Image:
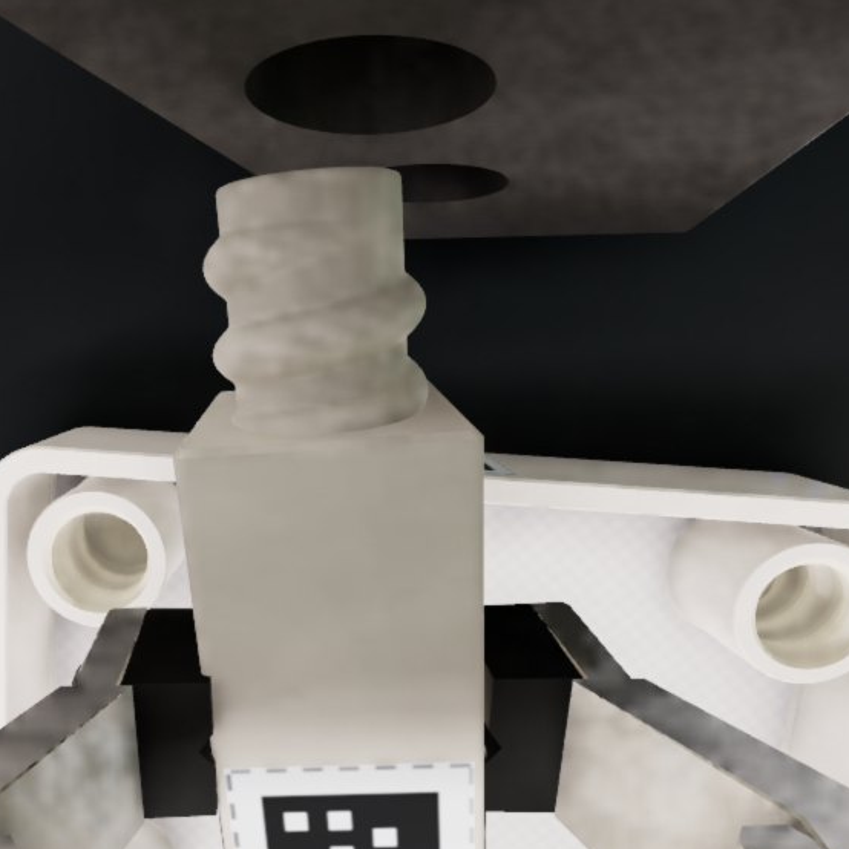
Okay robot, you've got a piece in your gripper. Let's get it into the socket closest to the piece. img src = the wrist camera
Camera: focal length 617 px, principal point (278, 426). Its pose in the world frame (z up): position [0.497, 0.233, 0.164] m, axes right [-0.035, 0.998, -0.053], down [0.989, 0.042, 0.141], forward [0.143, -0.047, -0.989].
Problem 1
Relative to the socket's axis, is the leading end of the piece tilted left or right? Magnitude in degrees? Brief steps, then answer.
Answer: Leading end at (307, 182)
50 mm back along its center line: (335, 596)
If it were straight, that would be at (289, 618)
The difference has a component of 44.5 px right
At about 8.08 px/mm, that's 44.5 / 8.08 = 5.5 mm
Its back end leans asin(5.5 / 50) = 6° that way, so its leading end points left
=> left, 6 degrees
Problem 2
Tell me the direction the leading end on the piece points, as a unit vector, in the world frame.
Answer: [-0.99, -0.11, 0.11]
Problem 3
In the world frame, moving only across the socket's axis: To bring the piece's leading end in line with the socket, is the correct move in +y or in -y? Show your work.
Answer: Move right ≈ 5.9 mm, along [0.00, 1.00, 0.02]
Move away from the camera ≈ -1.8 mm, along [0.00, 0.02, -1.00]
y: 5.9 × 1.0 + -1.8 × 0.02 = 5.9 mm
=> +y
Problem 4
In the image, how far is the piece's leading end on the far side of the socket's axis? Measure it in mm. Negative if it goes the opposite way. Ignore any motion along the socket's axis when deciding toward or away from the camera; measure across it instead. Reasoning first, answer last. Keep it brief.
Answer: Leading end at (307, 182), socket at (367, 94)
Gap along the axis ≈ 8.3 mm
Pushed straight in, it lands at (310, 100)
Its miss has a component of 6.6 px away from the camera
Scale that way ≈ 3.69 px/mm
Offset = 6.6 / 3.69 = 1.8 mm
=> +1.8
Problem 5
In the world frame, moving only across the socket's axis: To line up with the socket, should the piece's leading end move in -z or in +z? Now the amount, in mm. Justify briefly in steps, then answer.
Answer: Move right ≈ 5.9 mm, along [0.00, 1.00, 0.02]
Move away from the camera ≈ -1.8 mm, along [0.00, 0.02, -1.00]
z: 5.9 × 0.02 + -1.8 × -1.0 = 1.9 mm
=> +z, 1.9 mm
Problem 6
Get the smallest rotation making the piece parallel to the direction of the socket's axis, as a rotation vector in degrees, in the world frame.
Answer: [0, -7, -6]
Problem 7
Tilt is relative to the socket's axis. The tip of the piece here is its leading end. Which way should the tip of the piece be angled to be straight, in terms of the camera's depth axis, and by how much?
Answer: Away from the camera, 7°
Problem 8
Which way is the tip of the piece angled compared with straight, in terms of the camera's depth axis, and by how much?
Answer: Toward the camera, 7°
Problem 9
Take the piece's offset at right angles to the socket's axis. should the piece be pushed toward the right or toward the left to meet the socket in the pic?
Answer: toward the right
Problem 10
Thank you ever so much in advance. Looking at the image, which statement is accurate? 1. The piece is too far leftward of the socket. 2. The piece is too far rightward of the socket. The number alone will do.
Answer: 1
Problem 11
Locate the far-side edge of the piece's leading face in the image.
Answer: (309, 192)
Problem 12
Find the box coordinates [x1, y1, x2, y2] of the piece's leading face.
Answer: [215, 165, 400, 195]
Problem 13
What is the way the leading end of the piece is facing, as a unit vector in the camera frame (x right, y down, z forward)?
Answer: [-0.08, -0.97, -0.25]
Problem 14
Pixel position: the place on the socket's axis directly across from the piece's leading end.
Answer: (362, 178)
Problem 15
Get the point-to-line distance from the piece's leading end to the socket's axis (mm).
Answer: 6.1 mm
